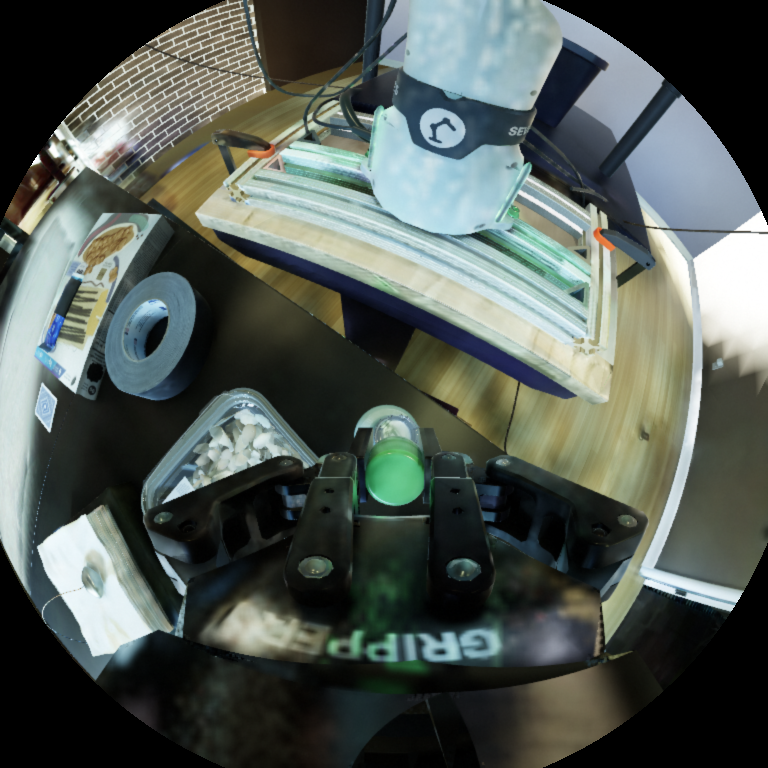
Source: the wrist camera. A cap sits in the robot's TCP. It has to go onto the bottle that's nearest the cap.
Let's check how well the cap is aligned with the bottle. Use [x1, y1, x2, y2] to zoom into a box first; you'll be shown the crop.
[310, 370, 460, 520]
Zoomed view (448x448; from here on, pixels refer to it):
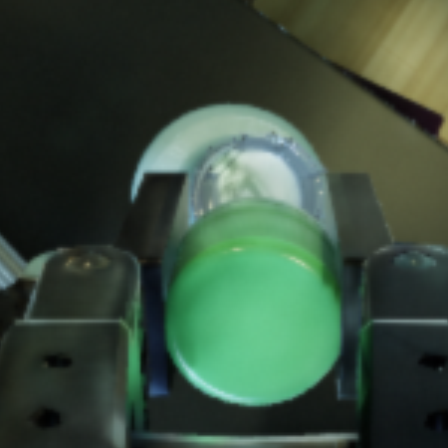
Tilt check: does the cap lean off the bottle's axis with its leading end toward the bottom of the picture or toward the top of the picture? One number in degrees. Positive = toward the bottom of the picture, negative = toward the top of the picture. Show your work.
Leading end at x=255, y=275
20 mm back along its center line: x=254, y=327
If it were straight, that would be at x=275, y=286
The difference has a component of 41.6 px toward the bottom of the picture
At about 7.52 px/mm, that's 41.6 / 7.52 = 5.5 mm
Its rear end leans asin(5.5 / 20) = 16° that way, so its leading end points toward the top of the picture
Answer: -16
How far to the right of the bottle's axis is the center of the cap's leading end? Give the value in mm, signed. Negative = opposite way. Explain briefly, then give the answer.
Leading end at x=255, y=275, bottle at x=270, y=196
Gap along the axis ≈ 7.4 mm
Pushed straight on, it lands at x=250, y=272
Its miss has a component of 20.5 px left
Scale that way ≈ 6.13 px/mm
Offset = 20.5 / 6.13 = 3.3 mm
Answer: -3.3
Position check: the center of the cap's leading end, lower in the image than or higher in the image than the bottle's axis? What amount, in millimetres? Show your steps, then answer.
Leading end at x=255, y=275, bottle at x=270, y=196
Gap along the axis ≈ 7.4 mm
Pushed straight on, it lands at x=250, y=272
Its miss has a component of 76.1 px toward the bottom of the picture
Scale that way ≈ 6.13 px/mm
Offset = 76.1 / 6.13 = 12.4 mm
Answer: Lower, 12.4 mm
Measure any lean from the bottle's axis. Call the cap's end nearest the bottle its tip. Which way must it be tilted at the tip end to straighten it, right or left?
left
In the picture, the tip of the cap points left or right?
right
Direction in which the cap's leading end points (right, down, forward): [0.05, -0.08, 1.00]
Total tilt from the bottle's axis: 18°
